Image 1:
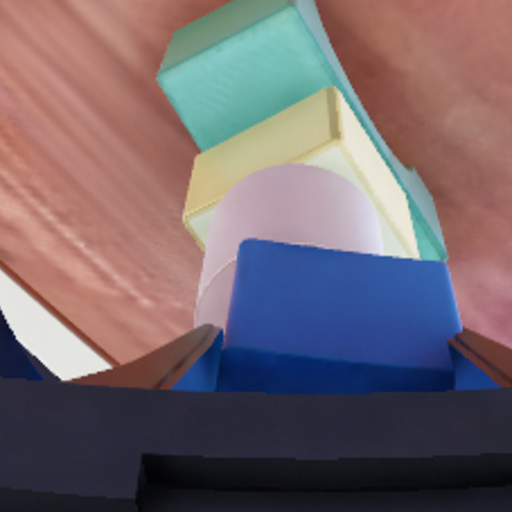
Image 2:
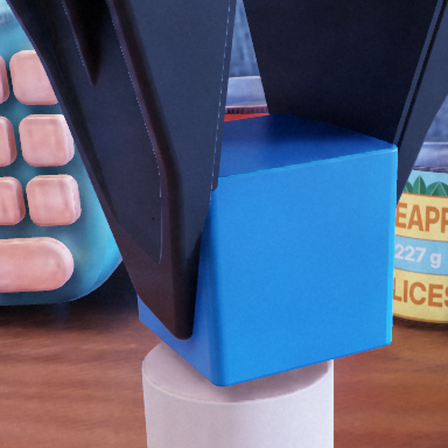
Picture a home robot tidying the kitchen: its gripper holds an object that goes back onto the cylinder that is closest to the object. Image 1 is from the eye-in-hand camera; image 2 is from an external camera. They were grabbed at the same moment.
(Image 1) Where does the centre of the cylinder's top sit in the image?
(293, 328)
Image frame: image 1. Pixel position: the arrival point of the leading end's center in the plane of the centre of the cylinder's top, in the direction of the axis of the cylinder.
(329, 325)
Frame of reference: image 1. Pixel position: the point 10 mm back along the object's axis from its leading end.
(330, 373)
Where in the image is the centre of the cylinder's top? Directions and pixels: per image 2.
(237, 359)
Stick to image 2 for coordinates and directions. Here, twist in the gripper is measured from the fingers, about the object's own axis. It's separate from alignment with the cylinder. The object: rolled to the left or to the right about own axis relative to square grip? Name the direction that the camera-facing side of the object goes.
left
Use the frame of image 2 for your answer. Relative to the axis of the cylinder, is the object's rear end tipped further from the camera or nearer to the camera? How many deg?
nearer, 1°
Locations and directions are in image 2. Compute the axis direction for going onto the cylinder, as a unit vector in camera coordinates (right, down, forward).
[0.05, 0.92, 0.40]
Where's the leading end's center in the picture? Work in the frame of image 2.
(261, 331)
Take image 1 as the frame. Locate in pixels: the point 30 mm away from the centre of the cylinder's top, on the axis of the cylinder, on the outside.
(292, 448)
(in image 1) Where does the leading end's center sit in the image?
(329, 335)
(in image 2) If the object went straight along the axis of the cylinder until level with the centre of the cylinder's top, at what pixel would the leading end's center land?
(262, 349)
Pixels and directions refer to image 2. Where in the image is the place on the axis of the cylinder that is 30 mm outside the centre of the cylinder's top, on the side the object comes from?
(229, 161)
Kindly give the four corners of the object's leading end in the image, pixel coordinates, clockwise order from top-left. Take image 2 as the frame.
(136, 319), (297, 283), (397, 344), (216, 390)
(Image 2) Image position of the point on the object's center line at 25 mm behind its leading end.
(256, 169)
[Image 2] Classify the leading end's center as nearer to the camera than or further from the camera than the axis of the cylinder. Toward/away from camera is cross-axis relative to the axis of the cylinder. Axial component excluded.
further
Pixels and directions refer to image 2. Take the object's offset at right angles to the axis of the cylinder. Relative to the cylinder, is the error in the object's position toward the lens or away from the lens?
Away from the lens
